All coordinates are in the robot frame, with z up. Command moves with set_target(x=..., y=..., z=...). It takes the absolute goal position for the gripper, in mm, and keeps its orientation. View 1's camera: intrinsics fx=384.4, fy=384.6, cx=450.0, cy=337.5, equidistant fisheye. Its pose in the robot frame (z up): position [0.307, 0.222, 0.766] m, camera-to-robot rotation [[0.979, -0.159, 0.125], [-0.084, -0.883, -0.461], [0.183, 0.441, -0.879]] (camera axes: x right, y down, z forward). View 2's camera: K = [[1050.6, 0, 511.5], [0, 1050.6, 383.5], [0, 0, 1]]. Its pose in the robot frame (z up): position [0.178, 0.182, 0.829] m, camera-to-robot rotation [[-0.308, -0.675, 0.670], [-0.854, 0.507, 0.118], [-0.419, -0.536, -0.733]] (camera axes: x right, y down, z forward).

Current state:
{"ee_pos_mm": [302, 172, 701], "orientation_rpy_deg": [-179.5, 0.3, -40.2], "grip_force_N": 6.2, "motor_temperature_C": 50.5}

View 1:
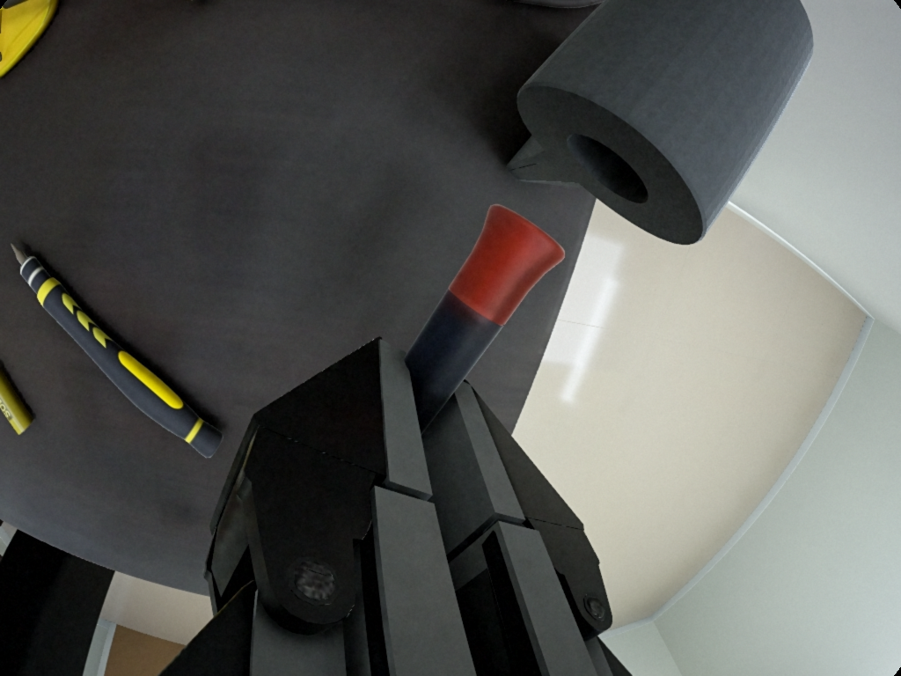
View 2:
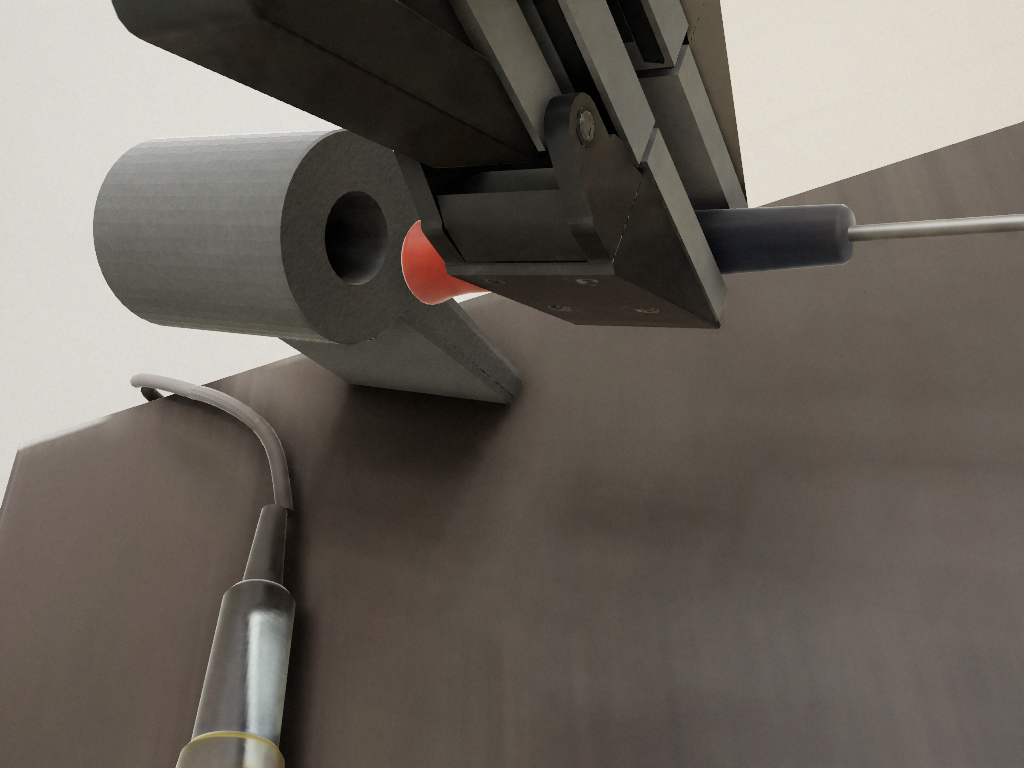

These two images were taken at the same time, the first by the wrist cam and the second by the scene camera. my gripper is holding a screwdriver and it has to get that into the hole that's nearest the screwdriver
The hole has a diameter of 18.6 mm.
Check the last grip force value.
6.2 N

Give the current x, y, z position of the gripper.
[302, 172, 701]

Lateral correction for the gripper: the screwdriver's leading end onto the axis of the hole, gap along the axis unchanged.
set_target(x=305, y=170, z=703)

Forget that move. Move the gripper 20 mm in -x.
set_target(x=282, y=172, z=701)
